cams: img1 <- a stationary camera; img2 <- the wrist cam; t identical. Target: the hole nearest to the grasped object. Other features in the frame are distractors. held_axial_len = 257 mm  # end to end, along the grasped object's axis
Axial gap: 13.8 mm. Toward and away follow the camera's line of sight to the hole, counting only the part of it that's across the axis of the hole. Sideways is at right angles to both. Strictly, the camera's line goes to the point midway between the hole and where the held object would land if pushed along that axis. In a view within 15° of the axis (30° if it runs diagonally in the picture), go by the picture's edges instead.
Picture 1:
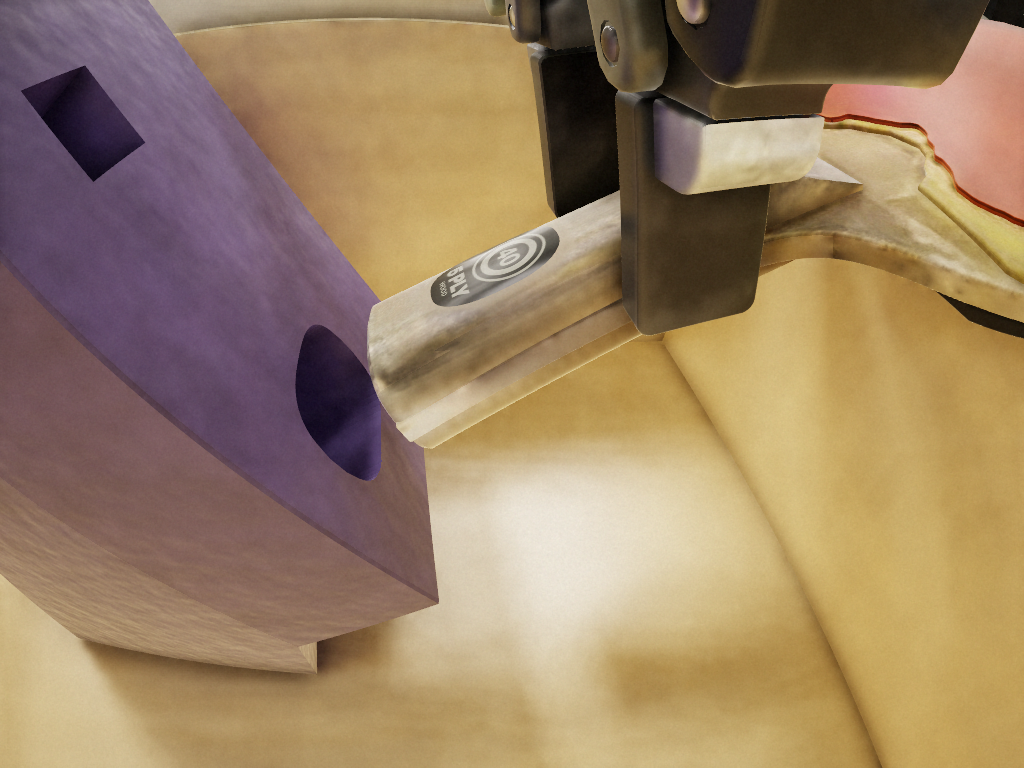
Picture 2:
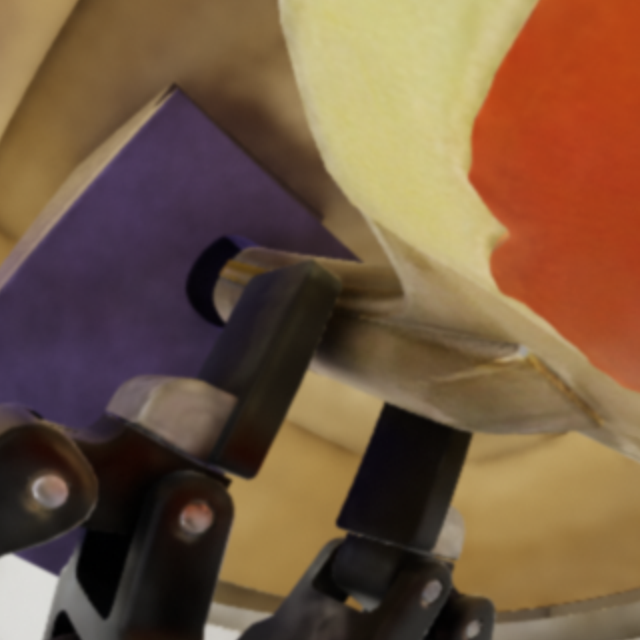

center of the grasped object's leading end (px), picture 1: [396, 377]
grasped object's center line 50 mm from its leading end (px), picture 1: [619, 267]
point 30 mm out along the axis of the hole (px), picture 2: [285, 309]
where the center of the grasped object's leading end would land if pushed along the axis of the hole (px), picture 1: [344, 405]
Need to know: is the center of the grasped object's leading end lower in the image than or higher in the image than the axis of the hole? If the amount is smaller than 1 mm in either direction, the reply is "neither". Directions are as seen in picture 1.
lower
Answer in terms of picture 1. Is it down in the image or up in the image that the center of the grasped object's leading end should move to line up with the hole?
up
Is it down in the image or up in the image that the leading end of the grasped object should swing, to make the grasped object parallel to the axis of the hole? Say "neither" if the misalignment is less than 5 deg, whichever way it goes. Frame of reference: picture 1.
neither
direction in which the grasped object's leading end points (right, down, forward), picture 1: [-0.89, 0.42, 0.16]
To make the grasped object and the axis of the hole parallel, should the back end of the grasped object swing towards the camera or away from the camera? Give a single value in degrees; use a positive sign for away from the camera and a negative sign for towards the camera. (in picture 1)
-1
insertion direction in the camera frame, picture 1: [-0.88, 0.44, 0.18]
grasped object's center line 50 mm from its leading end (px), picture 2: [367, 332]
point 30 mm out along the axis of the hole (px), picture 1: [461, 334]
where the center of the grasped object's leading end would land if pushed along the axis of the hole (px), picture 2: [248, 293]
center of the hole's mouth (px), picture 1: [342, 398]
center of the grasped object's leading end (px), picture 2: [266, 300]
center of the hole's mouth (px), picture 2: [244, 291]
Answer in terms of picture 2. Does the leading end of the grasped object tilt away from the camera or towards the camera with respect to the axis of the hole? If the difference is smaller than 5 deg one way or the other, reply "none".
none
